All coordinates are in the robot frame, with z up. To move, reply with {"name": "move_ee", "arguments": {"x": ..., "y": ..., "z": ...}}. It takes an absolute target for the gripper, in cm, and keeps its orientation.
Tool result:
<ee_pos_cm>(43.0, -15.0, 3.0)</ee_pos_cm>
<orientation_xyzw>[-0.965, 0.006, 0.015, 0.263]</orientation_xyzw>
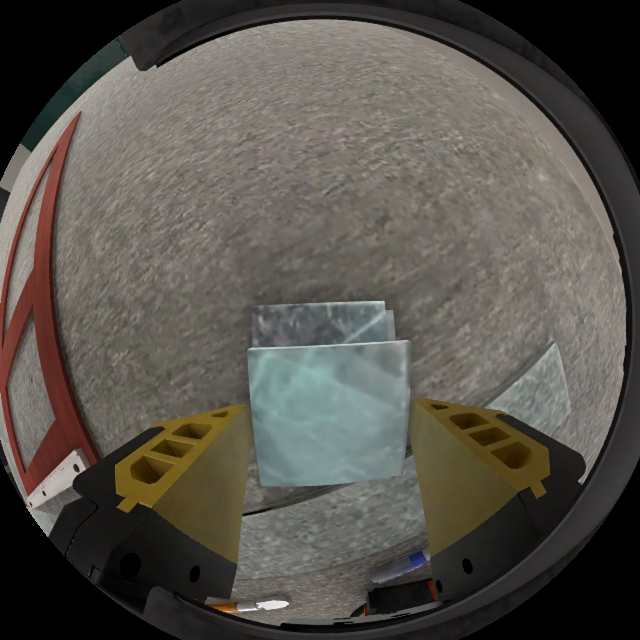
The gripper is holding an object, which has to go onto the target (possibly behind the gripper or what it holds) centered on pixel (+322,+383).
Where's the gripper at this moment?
(43.0, -15.0, 3.0)
